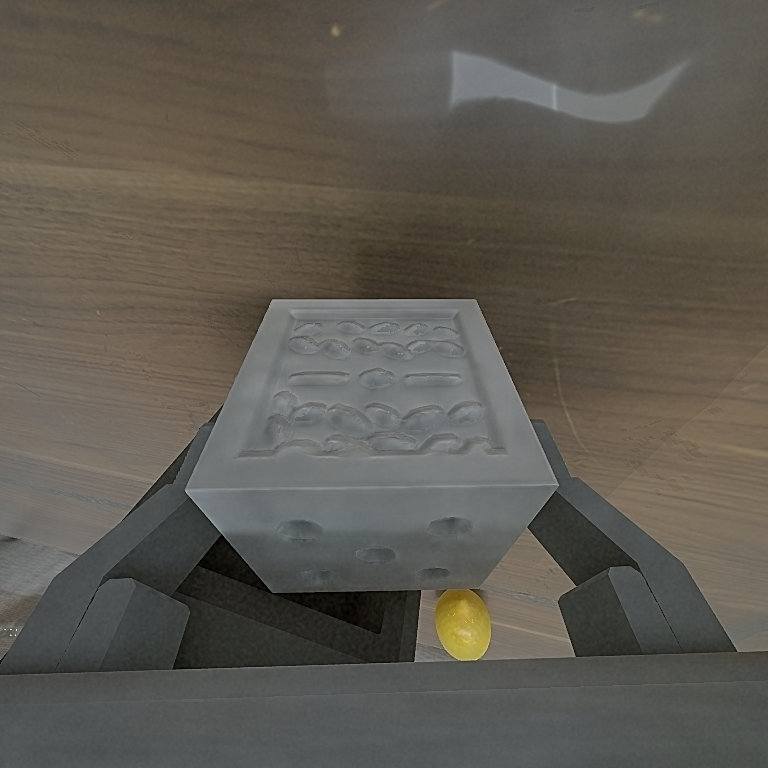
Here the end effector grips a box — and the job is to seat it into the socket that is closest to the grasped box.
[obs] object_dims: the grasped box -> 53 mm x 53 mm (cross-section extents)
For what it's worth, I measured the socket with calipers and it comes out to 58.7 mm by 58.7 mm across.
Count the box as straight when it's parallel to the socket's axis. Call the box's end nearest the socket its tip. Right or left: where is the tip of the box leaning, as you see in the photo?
right
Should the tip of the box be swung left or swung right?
It should be swung left.
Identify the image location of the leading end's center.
(376, 493)
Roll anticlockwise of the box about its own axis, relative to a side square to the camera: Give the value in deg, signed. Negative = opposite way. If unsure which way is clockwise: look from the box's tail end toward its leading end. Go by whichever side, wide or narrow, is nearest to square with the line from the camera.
-1
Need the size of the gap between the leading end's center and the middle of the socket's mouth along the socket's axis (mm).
15
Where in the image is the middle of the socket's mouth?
(320, 499)
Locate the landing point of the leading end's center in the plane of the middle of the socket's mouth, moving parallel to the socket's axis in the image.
(358, 513)
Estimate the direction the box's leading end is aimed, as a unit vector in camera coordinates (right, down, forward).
[-0.01, 0.72, 0.69]
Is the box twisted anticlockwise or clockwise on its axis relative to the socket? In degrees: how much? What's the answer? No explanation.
14° anticlockwise
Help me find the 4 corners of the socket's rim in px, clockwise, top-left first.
(278, 404), (409, 464), (380, 635), (175, 557)
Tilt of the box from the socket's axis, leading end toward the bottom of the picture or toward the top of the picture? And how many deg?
0°
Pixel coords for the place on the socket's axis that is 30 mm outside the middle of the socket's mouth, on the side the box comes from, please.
(350, 453)
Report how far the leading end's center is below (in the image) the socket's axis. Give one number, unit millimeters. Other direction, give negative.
2
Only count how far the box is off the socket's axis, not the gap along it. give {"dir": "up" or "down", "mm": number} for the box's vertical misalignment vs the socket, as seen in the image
{"dir": "down", "mm": 2}
